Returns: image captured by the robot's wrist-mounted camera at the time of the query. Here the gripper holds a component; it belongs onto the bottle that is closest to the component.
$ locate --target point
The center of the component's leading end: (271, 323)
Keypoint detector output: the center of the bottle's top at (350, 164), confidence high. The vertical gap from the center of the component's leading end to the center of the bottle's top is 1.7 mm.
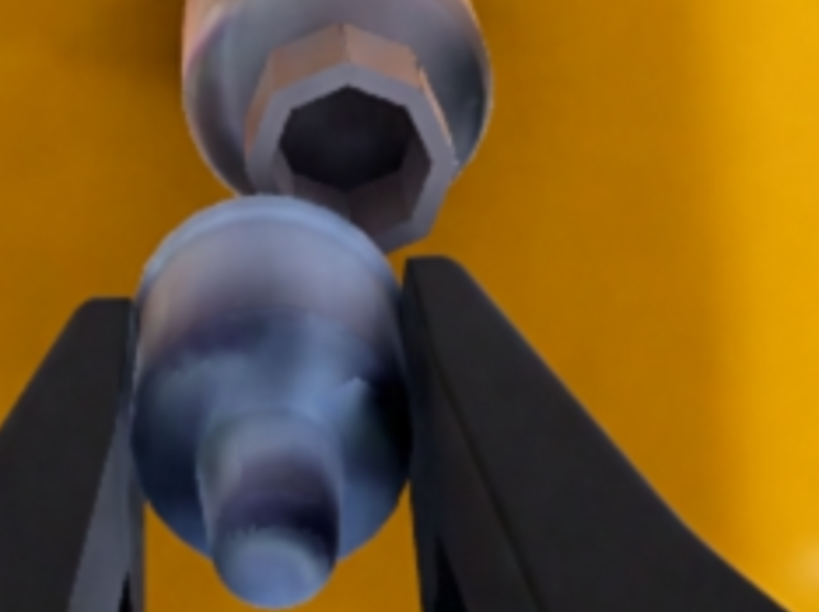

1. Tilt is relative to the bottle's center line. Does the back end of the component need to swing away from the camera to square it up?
No
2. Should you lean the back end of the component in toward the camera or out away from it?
toward
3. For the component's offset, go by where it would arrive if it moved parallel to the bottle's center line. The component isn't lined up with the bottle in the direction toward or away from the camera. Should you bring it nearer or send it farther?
Nearer
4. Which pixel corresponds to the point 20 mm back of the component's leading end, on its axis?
(276, 538)
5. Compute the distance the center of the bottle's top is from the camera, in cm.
11.4 cm
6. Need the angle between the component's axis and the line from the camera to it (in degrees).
30°
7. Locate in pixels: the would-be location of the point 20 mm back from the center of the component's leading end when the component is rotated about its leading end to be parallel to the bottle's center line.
(276, 508)
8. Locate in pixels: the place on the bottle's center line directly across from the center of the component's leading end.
(352, 174)
